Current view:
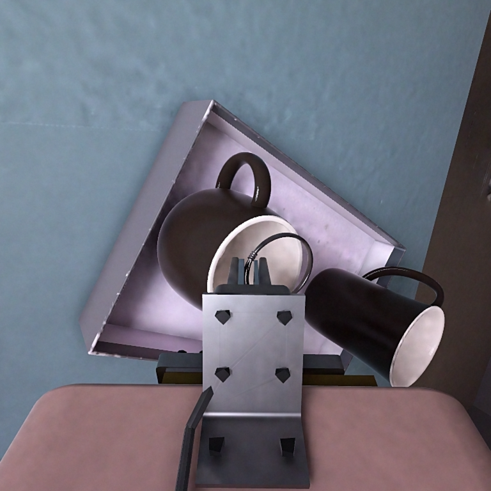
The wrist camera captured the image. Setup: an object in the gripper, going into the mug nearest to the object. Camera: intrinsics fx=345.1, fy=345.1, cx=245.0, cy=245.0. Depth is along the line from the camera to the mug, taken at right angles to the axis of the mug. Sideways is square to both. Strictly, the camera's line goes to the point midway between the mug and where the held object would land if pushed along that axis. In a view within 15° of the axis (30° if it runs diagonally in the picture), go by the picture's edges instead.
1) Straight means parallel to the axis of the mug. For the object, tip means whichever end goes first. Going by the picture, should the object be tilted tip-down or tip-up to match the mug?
tip-down

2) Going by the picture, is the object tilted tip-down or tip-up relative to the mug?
tip-up

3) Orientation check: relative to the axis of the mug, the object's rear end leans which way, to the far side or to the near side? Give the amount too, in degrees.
6° to the near side

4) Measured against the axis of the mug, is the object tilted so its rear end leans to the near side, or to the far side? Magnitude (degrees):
6° to the near side
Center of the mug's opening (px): (259, 273)
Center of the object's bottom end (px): (276, 269)
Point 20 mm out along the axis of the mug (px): (281, 286)
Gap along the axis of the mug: 1.04 cm
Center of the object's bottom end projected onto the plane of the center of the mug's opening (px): (265, 263)
